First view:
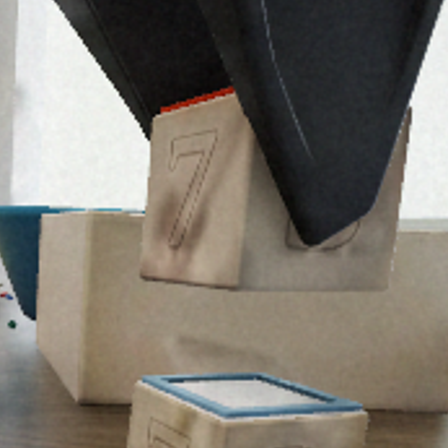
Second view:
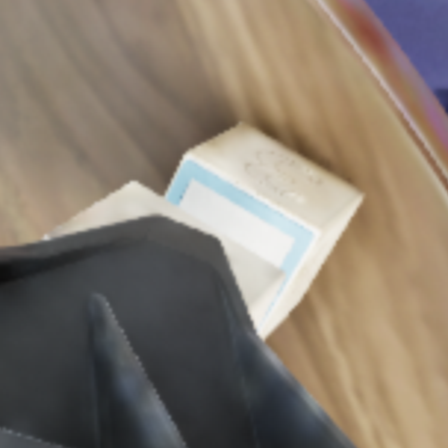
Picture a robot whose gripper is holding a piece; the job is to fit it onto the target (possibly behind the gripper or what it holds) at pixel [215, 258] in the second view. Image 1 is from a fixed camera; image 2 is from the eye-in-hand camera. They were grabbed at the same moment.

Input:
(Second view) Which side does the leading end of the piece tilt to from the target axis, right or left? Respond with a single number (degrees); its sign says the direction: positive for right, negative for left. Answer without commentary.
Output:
-0.4
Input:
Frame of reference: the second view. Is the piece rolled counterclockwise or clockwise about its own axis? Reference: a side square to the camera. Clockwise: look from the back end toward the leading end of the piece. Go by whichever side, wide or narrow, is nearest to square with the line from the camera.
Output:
counterclockwise
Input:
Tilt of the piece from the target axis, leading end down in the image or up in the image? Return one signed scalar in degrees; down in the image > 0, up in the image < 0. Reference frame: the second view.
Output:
-1.4
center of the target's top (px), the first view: [245, 389]
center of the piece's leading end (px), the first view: [256, 285]
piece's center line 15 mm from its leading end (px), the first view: [262, 194]
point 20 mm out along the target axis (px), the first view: [256, 272]
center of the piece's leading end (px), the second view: [176, 293]
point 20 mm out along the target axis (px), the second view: [172, 299]
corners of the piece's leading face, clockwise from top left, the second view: [132, 176], [289, 271], [218, 401], [76, 312]
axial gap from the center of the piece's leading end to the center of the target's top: 18 mm
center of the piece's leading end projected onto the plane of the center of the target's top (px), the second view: [215, 256]
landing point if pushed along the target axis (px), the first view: [247, 389]
